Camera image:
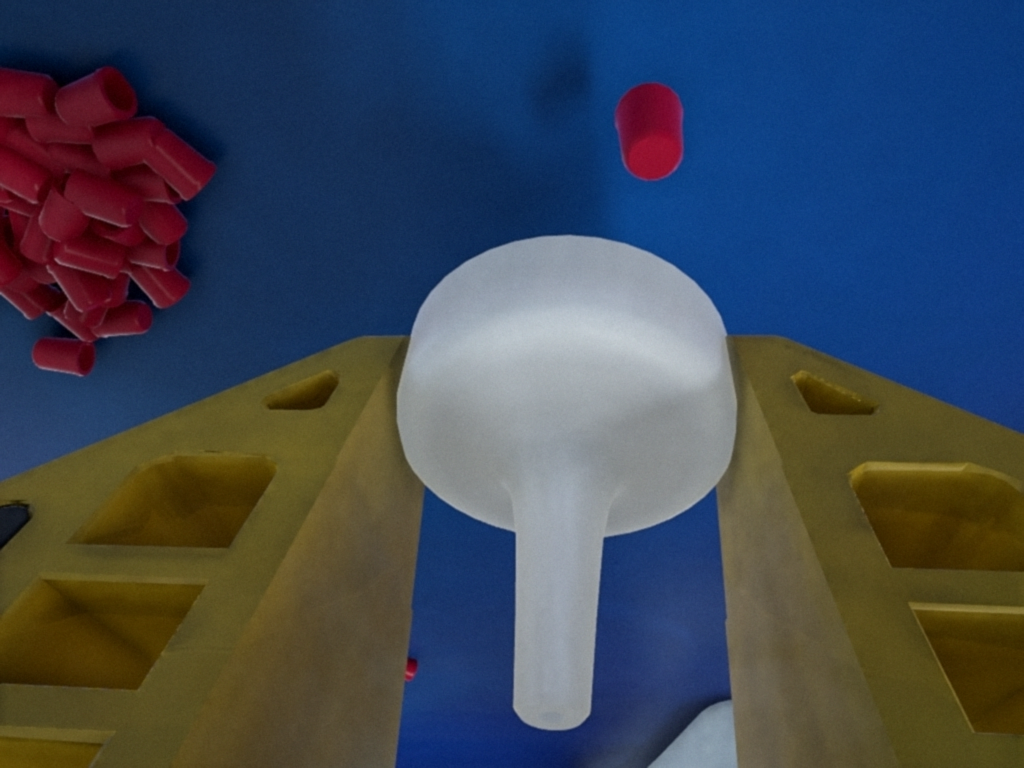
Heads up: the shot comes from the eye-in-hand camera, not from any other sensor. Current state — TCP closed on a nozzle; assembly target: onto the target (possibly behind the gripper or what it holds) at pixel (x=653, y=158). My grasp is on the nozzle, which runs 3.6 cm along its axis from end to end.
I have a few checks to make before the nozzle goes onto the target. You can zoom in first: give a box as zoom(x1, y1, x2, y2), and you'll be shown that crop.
zoom(330, 50, 960, 680)
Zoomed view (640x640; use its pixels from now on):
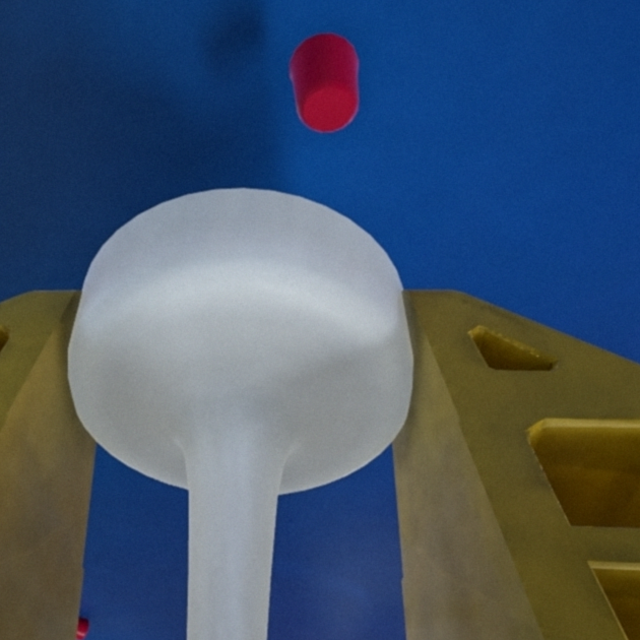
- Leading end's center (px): (240,319)
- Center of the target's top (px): (328,110)
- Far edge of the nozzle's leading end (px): (250,419)
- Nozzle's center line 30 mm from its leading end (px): (228,597)
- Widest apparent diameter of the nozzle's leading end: 321 px
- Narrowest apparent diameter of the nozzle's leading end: 232 px
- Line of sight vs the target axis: 32°
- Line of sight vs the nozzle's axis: 44°
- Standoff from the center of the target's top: 27.6 mm
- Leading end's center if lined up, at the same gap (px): (345,271)
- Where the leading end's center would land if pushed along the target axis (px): (244,158)

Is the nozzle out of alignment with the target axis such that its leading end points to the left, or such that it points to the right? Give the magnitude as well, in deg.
Right, 1°

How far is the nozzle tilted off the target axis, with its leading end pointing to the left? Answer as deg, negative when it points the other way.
-1

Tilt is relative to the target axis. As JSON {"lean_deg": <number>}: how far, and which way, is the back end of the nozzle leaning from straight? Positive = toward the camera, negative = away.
{"lean_deg": 2}

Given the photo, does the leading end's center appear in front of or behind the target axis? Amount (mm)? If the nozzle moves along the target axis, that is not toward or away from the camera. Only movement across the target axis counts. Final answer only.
Behind, 5.9 mm

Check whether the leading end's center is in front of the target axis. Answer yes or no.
No
